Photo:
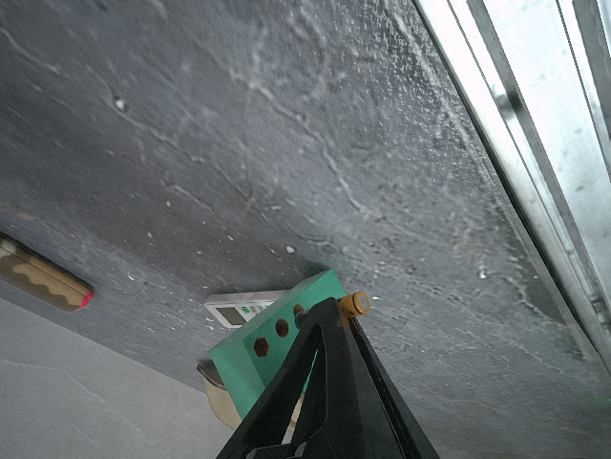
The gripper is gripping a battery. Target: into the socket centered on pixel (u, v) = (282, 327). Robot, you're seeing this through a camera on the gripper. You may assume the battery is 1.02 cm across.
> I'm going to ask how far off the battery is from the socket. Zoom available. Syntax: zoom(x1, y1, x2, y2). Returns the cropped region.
zoom(220, 270, 320, 370)
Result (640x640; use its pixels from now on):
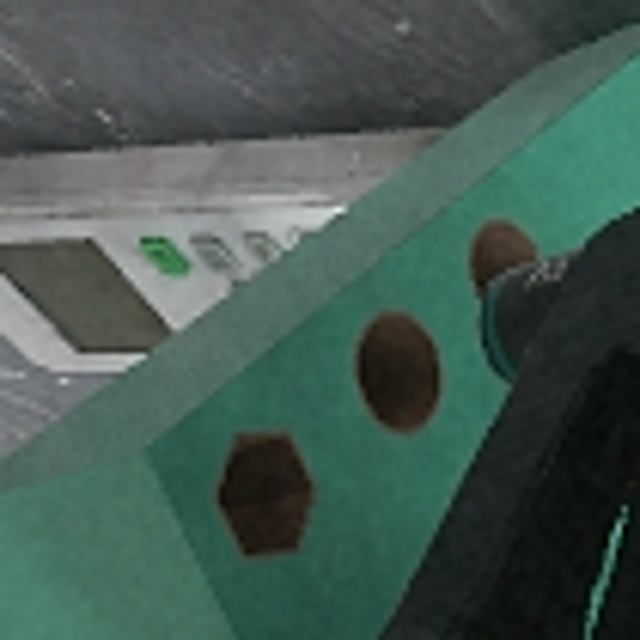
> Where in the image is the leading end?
(517, 332)
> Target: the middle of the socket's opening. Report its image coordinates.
(399, 371)
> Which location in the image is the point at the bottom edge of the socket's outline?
(413, 428)
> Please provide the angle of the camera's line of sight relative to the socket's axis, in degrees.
44
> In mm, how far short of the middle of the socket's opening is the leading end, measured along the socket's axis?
22.8 mm
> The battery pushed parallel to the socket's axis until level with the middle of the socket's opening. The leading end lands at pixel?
(346, 384)
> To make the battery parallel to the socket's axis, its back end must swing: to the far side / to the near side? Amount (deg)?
5° to the far side
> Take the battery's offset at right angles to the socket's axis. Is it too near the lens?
Yes
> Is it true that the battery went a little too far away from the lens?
No
